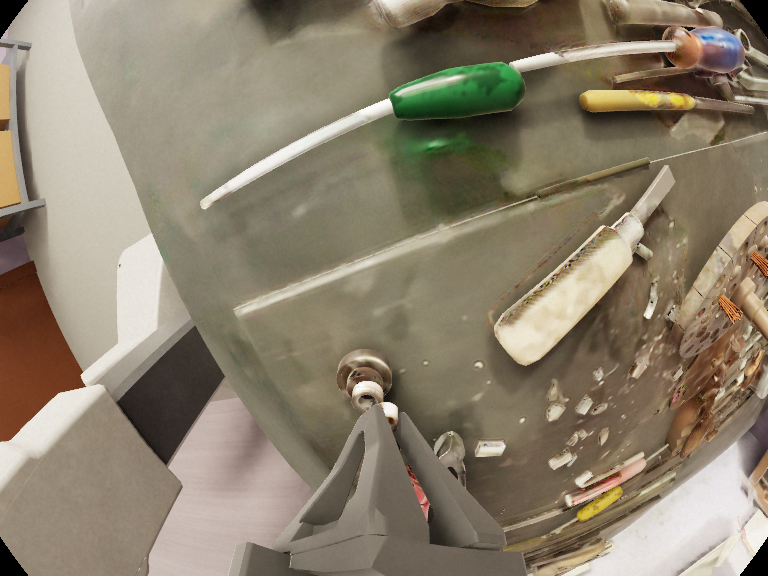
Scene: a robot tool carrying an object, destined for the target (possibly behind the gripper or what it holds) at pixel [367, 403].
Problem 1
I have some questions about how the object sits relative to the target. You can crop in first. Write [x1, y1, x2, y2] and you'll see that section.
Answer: [310, 350, 430, 470]
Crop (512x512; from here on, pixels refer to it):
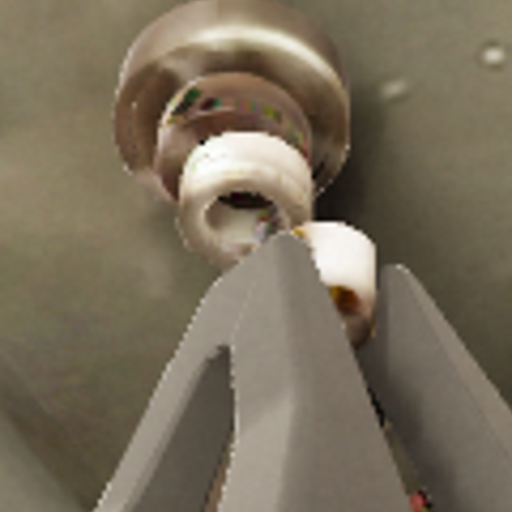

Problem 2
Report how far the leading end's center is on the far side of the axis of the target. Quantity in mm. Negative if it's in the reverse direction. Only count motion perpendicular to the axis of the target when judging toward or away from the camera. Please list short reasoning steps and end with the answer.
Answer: Leading end at [326, 248], target at [243, 228]
Gap along the axis ≈ 3.7 mm
Pushed straight on, it lands at [326, 227]
Its miss has a component of 4.2 px toward the camera
Scale that way ≈ 6.33 px/mm
Offset = 4.2 / 6.33 = 0.7 mm
Answer: -0.7

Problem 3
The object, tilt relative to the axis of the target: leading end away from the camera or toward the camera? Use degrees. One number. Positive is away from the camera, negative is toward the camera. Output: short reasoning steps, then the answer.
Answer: Leading end at [326, 248]
10 mm back along its center line: [321, 318]
If it were straight, that would be at [326, 308]
The difference has a component of 11.2 px away from the camera
At about 6.35 px/mm, that's 11.2 / 6.35 = 1.8 mm
Its back end leans asin(1.8 / 10) = 10° that way, so its leading end points toward the camera
Answer: -10
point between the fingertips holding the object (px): [310, 276]
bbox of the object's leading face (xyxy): [276, 217, 375, 277]
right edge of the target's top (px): [313, 231]
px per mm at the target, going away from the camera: 6.3
